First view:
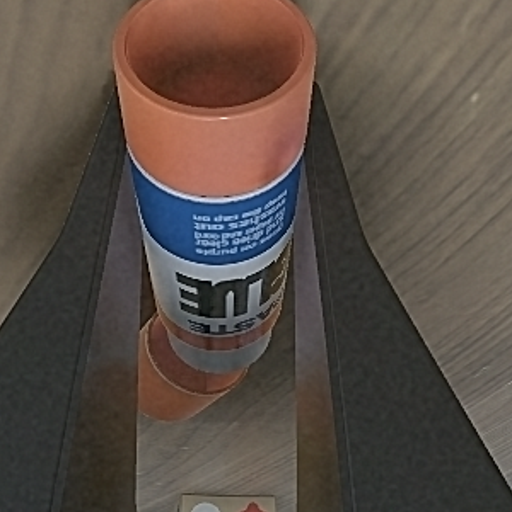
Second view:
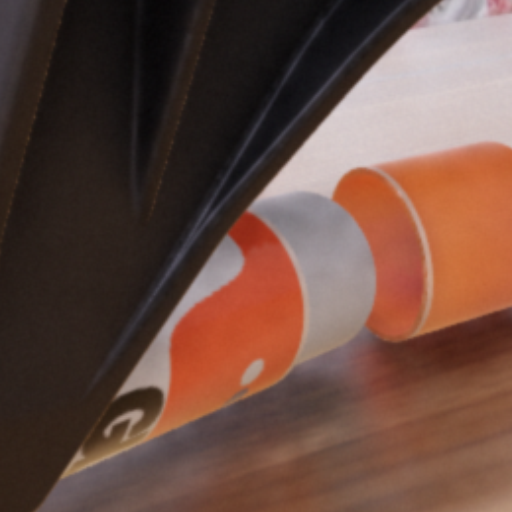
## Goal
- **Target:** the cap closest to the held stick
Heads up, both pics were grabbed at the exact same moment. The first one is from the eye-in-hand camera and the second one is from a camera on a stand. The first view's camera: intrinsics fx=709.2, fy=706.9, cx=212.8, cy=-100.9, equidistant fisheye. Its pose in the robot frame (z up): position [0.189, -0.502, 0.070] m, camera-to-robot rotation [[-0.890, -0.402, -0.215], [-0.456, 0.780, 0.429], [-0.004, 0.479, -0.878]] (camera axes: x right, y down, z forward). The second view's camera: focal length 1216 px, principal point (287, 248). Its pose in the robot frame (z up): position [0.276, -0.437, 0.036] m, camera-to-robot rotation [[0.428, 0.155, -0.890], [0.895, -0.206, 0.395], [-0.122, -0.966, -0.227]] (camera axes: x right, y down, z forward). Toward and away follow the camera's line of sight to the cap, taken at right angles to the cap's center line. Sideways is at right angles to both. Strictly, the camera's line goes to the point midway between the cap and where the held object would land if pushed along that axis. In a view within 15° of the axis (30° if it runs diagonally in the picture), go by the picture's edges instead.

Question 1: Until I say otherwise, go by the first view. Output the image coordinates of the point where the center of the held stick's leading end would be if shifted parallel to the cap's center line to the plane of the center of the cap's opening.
(199, 346)

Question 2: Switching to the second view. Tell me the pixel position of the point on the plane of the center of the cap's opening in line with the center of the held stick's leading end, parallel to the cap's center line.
(374, 253)

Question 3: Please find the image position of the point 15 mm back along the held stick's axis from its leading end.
(245, 292)

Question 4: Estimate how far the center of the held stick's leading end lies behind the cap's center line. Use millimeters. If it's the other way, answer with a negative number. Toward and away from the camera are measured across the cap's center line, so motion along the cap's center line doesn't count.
-0.1

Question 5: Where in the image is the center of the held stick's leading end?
(308, 270)

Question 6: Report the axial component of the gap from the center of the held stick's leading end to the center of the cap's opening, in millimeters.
11.7

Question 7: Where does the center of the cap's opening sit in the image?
(374, 255)

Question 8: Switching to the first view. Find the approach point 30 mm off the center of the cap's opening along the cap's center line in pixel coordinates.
(254, 292)

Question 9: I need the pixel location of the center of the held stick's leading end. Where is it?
(219, 327)

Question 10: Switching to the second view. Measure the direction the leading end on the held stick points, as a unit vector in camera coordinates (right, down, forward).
[0.60, -0.18, 0.78]

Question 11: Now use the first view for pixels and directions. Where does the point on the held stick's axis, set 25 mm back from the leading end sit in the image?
(218, 283)

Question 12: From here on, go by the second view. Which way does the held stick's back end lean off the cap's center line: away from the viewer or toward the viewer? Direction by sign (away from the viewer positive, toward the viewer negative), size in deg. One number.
-25

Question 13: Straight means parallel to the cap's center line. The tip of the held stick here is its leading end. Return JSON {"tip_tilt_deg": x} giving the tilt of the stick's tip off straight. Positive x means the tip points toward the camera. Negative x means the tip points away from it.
{"tip_tilt_deg": -25}

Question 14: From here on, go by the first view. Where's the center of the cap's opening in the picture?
(200, 345)

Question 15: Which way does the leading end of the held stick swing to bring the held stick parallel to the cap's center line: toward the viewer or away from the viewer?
Toward
